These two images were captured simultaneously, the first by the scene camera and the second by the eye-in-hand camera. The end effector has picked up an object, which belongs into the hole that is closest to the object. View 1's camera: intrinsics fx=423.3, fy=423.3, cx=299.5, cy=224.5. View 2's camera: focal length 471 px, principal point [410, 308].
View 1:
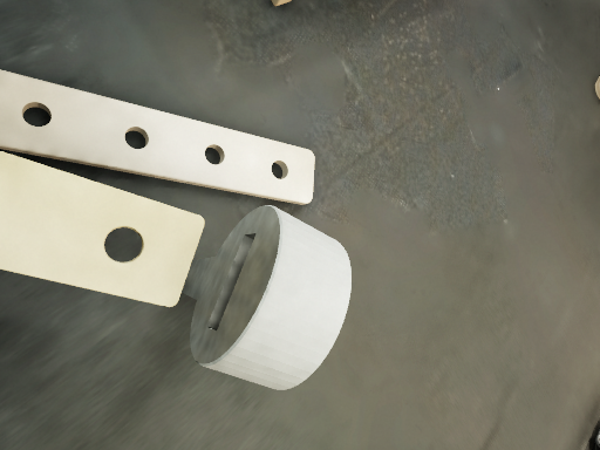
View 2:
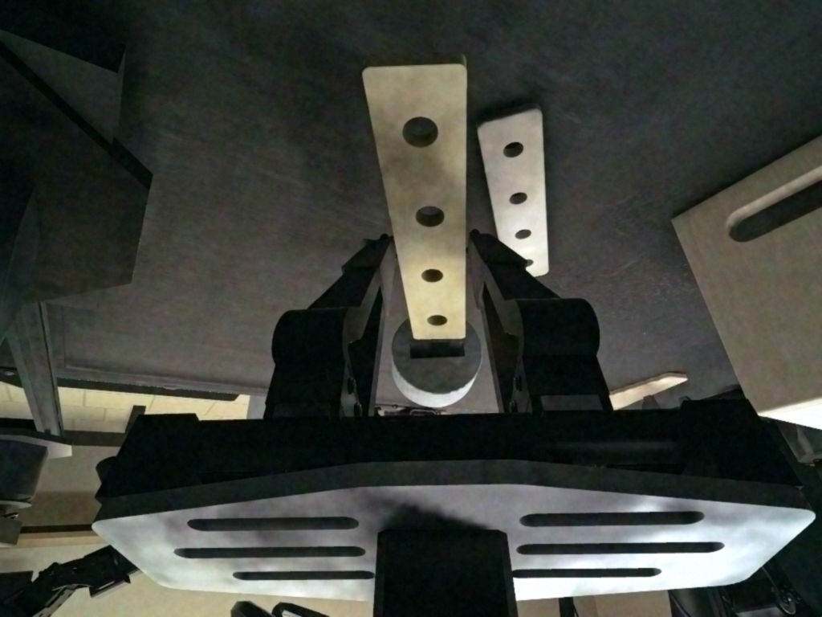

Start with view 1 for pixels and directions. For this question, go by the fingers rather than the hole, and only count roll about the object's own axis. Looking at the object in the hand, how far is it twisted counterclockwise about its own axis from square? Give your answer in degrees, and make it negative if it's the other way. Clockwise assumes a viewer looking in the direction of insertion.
-2
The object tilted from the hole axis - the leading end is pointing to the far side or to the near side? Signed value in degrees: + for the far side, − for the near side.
-5
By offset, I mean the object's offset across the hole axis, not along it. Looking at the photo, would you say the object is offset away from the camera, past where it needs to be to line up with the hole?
Yes
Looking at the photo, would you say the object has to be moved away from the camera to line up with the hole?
No
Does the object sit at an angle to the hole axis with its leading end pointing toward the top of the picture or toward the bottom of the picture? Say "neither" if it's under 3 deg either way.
Up
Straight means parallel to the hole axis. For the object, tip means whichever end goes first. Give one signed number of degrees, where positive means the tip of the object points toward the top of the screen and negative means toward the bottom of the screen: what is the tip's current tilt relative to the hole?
8
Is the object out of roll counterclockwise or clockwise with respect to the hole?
Clockwise
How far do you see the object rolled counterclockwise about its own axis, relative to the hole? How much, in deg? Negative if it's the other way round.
-4
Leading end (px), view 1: [191, 261]
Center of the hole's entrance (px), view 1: [231, 279]
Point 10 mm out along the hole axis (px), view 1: [201, 266]
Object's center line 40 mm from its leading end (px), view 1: [40, 219]
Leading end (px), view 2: [439, 334]
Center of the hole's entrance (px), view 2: [437, 349]
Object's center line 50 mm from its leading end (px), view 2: [435, 278]
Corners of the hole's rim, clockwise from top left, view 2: [409, 343], [463, 341], [465, 356], [410, 358]
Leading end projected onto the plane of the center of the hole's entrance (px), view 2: [437, 343]
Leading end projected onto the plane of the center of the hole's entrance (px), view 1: [227, 277]
